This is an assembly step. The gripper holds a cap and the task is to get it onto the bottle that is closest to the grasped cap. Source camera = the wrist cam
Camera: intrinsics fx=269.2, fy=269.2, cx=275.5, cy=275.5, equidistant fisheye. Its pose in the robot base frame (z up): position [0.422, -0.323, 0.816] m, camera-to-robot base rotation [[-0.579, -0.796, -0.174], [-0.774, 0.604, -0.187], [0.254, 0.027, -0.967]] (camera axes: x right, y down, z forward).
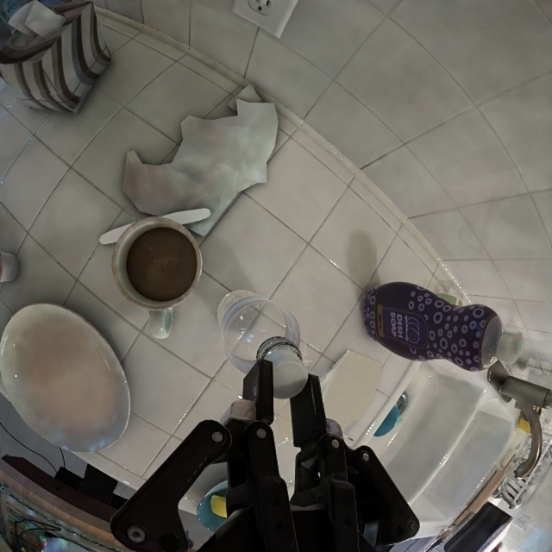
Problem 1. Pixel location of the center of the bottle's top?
(284, 365)
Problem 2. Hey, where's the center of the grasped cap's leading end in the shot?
(280, 370)
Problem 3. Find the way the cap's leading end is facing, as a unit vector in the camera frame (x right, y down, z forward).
[-0.27, -0.11, 0.96]
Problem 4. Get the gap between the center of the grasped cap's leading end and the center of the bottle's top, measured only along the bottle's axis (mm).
3.0
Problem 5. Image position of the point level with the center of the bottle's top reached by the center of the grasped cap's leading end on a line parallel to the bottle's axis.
(278, 368)
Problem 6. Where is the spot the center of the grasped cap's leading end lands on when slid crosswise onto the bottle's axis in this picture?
(285, 366)
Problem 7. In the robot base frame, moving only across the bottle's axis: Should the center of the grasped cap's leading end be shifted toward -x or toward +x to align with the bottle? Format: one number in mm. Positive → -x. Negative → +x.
+0.6
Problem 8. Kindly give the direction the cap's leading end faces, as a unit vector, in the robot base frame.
[0.08, -0.03, -1.00]
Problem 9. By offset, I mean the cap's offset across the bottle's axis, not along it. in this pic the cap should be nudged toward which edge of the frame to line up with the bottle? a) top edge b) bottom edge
a
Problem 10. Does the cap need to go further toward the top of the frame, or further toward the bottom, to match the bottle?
Further toward the top
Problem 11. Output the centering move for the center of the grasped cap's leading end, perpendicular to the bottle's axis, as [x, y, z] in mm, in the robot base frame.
[-0.6, -3.7, 0.0]
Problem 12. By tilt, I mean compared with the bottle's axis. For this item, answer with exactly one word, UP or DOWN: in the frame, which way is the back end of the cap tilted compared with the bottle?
DOWN
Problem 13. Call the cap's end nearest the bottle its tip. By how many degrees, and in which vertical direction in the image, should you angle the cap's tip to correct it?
5° down
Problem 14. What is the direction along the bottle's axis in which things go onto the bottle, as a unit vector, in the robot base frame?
[0.00, 0.00, -1.00]
